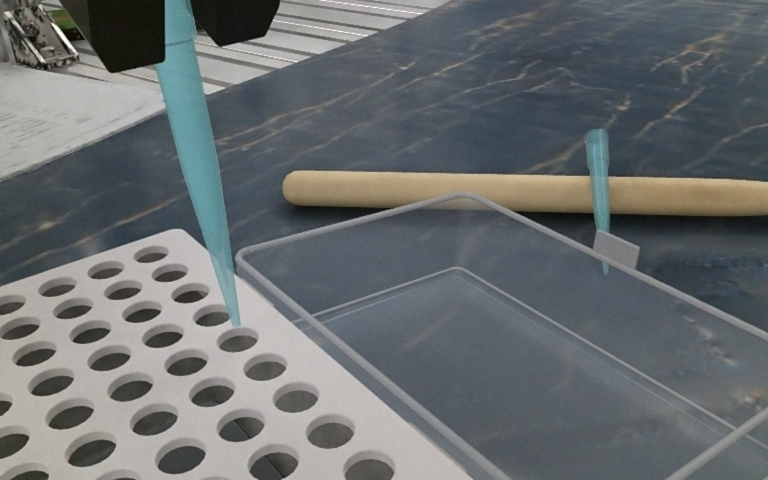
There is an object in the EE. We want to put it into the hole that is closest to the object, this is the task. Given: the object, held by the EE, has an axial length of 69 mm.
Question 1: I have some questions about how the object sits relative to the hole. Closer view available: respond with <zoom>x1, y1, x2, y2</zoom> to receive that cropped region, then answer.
<zoom>130, 170, 350, 390</zoom>
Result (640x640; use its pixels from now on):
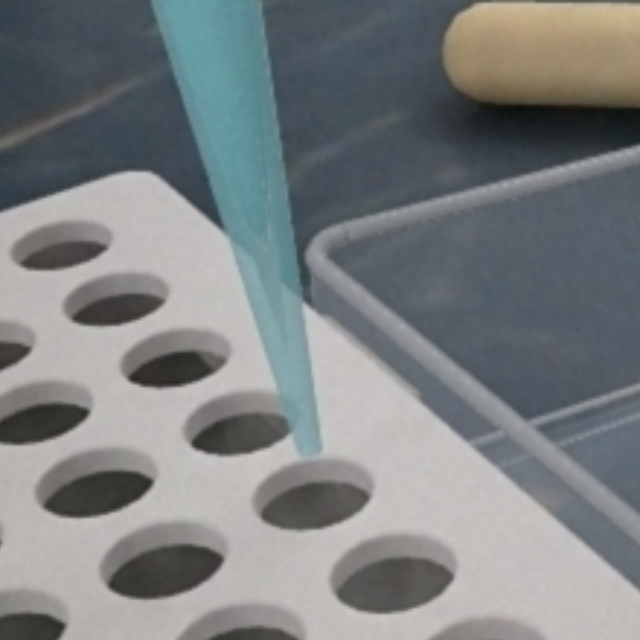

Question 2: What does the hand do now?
Swing the object's upper end 4° right and 7° towards the camera, pivoting on its bottom. Then guide it straight in.

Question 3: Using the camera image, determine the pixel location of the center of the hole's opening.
[313, 492]

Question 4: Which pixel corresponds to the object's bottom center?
[310, 451]

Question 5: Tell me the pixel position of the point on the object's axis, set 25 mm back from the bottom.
[227, 94]

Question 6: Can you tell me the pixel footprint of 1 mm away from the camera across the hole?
9.0

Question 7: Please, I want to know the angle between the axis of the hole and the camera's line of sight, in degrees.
54°

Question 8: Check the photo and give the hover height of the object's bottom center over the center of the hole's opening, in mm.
3.1 mm

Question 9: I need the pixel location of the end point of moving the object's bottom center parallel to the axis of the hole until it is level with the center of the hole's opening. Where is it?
[316, 489]

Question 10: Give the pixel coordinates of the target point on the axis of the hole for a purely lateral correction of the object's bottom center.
[307, 454]
